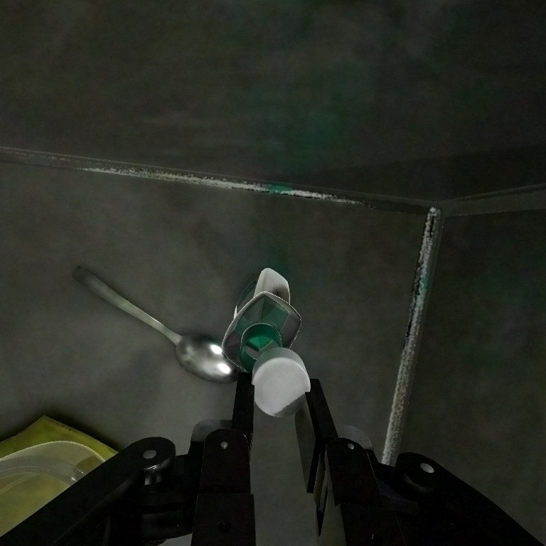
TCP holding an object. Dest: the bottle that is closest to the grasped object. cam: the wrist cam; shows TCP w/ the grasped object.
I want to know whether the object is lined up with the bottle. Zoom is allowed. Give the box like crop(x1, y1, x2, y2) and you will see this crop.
crop(200, 300, 330, 430)
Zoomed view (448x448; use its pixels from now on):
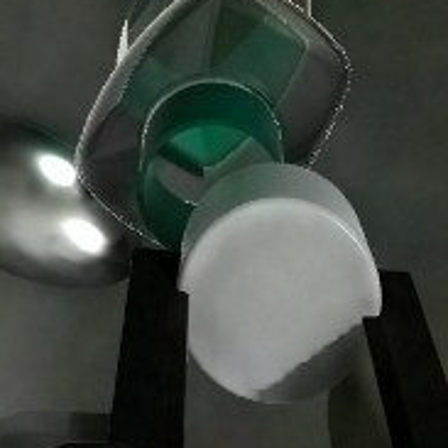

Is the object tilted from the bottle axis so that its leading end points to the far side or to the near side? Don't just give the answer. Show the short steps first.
Leading end at [273, 254]
10 mm back along its center line: [276, 279]
If it were straight, that would be at [277, 292]
The difference has a component of 13.2 px to the near side
At about 7.89 px/mm, that's 13.2 / 7.89 = 1.7 mm
Its tail end leans asin(1.7 / 10) = 10° that way, so its leading end points to the far side
Final answer: far side

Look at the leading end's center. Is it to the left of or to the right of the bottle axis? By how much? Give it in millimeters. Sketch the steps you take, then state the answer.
Leading end at [273, 254], bottle at [212, 191]
Gap along the axis ≈ 8.4 mm
Pushed straight on, it lands at [270, 225]
Its miss has a component of 56.0 px right
Scale that way ≈ 7.46 px/mm
Offset = 56.0 / 7.46 = 7.5 mm
Final answer: 7.5 mm right

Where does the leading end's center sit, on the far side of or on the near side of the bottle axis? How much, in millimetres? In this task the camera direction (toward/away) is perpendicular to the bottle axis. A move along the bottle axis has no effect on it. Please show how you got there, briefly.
Leading end at [273, 254], bottle at [212, 191]
Gap along the axis ≈ 8.4 mm
Pushed straight on, it lands at [270, 225]
Its miss has a component of 37.6 px to the far side
Scale that way ≈ 7.05 px/mm
Offset = 37.6 / 7.05 = 5.3 mm
Final answer: 5.3 mm to the far side
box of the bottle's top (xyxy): [137, 119, 287, 261]
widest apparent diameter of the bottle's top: 151 px
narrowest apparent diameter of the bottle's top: 142 px
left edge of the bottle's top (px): [136, 195]
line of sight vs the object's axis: 16°
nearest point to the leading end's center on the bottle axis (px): [212, 218]
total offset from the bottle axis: 9.2 mm
